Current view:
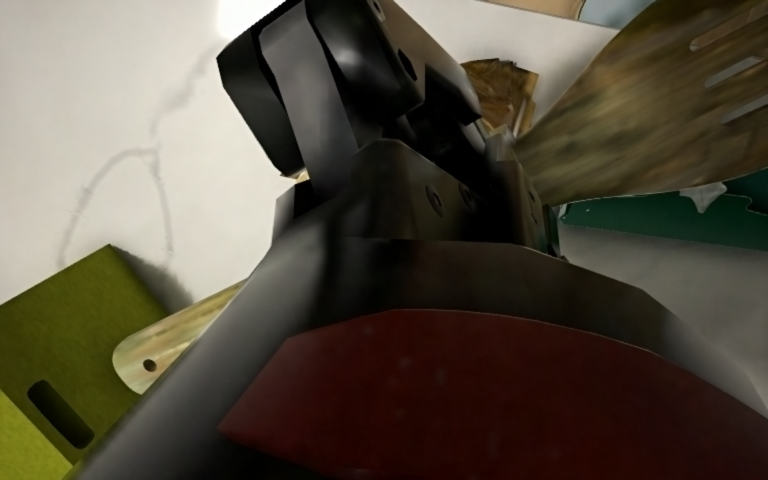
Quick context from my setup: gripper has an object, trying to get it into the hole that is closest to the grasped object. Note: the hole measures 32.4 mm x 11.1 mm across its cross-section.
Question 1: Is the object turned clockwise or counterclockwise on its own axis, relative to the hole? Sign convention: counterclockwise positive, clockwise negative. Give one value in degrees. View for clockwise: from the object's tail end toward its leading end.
1
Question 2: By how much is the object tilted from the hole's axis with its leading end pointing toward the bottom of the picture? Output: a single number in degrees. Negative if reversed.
-5
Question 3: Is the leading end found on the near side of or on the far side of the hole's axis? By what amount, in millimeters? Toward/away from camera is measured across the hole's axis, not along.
Far side, 21.6 mm
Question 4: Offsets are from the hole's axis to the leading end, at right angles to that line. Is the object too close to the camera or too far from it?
Too far
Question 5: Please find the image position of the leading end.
(124, 376)
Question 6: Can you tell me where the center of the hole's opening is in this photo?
(61, 415)
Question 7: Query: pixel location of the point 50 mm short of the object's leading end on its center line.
(212, 332)
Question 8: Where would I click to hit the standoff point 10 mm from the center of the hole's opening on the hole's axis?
(77, 404)
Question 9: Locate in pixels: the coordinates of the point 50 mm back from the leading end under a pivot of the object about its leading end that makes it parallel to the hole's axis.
(207, 323)
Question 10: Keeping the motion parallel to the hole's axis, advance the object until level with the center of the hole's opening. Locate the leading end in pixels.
(100, 391)
